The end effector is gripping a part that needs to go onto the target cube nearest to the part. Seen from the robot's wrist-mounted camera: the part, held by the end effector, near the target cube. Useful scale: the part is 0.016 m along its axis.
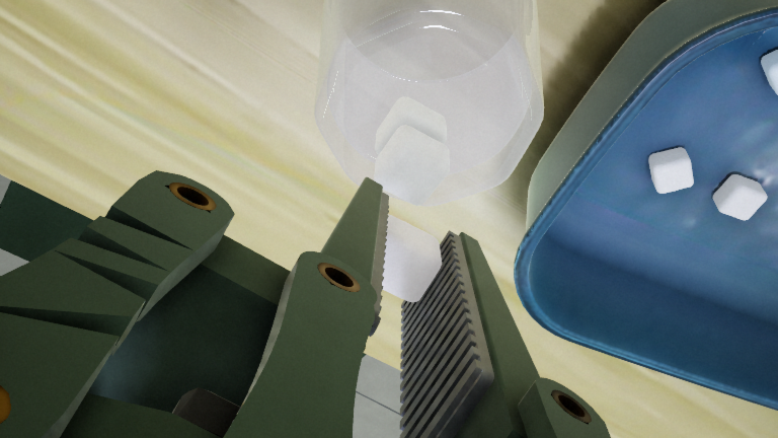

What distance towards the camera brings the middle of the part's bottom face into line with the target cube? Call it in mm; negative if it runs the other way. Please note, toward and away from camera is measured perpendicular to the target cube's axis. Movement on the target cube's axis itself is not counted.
-0.2
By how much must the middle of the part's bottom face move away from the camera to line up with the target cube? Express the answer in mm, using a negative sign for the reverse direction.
+0.2
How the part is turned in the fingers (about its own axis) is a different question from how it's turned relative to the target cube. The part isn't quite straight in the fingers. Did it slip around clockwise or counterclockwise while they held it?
It slipped around counterclockwise, 3 degrees.
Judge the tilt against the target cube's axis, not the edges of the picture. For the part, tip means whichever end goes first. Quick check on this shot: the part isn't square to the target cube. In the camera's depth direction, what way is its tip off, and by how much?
Away from the camera, 23°
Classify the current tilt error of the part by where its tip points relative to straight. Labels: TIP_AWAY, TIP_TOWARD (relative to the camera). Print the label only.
TIP_AWAY
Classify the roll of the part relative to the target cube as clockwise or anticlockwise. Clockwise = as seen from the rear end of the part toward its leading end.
anticlockwise
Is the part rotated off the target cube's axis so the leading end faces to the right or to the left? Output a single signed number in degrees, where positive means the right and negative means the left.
-1
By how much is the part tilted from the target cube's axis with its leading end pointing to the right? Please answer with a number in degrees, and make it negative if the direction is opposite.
-1
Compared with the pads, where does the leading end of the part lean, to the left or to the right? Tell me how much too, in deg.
0 degrees
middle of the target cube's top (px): (411, 179)
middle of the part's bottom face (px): (400, 245)
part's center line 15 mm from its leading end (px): (399, 268)
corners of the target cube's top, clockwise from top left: (402, 147), (450, 173), (419, 210), (372, 186)
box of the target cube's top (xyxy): [372, 147, 450, 210]
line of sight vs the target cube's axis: 37 degrees
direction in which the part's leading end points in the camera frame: [0.03, -0.29, 0.96]
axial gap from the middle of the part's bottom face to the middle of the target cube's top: 26.1 mm
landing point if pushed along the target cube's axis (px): (403, 178)
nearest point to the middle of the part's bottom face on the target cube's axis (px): (408, 246)
